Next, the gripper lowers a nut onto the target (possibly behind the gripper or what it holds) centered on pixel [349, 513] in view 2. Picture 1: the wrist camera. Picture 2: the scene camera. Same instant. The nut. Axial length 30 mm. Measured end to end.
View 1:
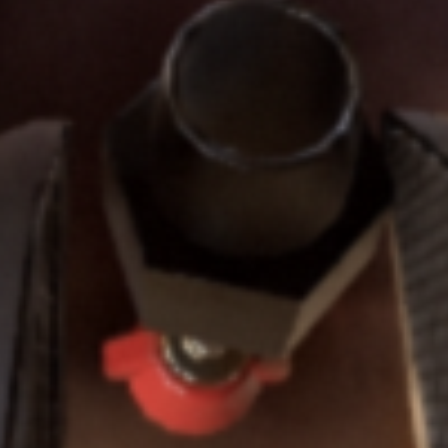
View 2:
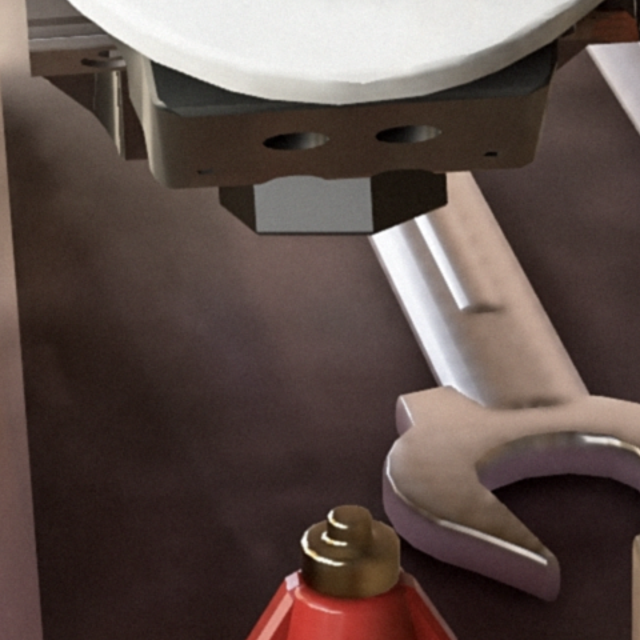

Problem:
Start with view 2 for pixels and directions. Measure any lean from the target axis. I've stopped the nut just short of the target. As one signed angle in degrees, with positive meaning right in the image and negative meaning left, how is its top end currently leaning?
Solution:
-2.3°
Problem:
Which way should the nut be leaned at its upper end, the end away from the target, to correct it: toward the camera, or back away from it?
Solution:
Toward the camera
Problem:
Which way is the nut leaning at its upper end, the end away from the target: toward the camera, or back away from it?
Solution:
Back away from it
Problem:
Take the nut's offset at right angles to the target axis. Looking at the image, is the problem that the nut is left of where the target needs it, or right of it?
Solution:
It's left of it.
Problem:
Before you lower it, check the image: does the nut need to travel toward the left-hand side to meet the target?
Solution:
No
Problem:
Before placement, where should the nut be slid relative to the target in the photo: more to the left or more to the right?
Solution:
It should be slid more to the right.
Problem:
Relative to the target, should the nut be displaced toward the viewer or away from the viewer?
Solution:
Toward the viewer
